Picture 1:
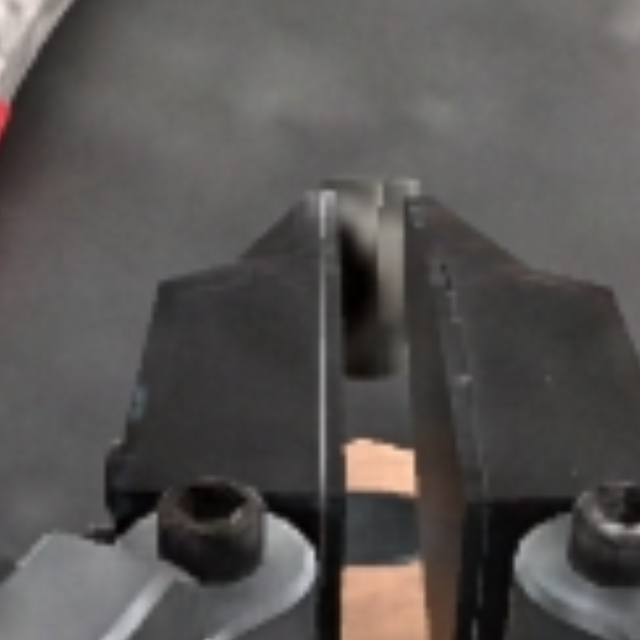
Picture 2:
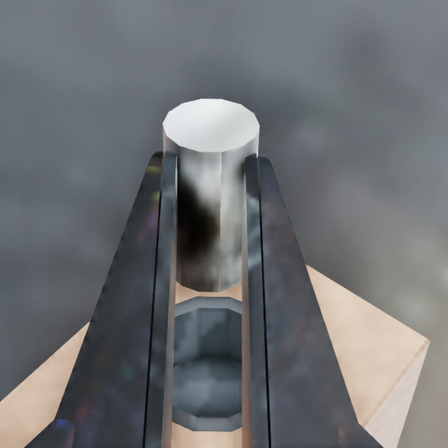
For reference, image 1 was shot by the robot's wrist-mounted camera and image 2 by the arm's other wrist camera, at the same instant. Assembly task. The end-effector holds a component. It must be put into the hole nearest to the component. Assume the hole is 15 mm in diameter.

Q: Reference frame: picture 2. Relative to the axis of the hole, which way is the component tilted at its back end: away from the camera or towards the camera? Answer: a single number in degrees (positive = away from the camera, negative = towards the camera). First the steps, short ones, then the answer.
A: If it were straight, the component would be seen about 39° from end-on
It's seen about 47° from end-on
Its back end leans 47 - 39 = 8° away from the camera, so its leading end points towards the camera
=> +8
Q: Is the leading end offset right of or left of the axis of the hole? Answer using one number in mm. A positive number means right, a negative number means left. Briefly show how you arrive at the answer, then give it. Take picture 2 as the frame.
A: Leading end at (209, 262), hole at (212, 359)
Gap along the axis ≈ 14.6 mm
Pushed straight in, it lands at (208, 341)
Its miss has a component of 4.7 px left
Scale that way ≈ 8.58 px/mm
Offset = 4.7 / 8.58 = 0.5 mm
=> -0.5
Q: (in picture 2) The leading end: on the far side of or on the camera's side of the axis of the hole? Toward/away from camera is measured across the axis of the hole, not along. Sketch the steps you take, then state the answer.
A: Picture 2: leading end at (209, 262), hole at (212, 359)
Picture 1: leading end at (365, 370), hole at (368, 526)
Let g be the gap along the axis, d the offset away from picture 2's camera, and s the offset to the right in picture 2
s ≈ -0.5 mm
In picture 2 it looks 10.1 mm out along the axis: 0.54 g + 0.84 d = 10.1
In picture 1 it looks 14.4 mm out along the axis: 0.91 g + 0.41 d + 0.02 s = 14.4
Solving: g = 14.7 mm, d = 2.6 mm
=> far side
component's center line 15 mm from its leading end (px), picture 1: (367, 209)
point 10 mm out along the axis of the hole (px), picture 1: (370, 427)
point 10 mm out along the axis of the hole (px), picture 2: (213, 308)
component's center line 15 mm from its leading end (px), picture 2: (210, 147)
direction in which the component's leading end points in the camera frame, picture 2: [-0.03, 0.81, 0.59]
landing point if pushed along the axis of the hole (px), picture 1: (361, 515)
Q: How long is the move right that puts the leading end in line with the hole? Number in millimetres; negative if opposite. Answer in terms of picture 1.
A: +0.6
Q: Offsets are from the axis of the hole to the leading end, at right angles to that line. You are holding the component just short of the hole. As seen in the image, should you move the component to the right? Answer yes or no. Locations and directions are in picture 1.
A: Yes
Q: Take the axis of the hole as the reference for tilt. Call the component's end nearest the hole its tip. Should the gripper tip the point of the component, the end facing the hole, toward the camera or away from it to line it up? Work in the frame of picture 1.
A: Away from it
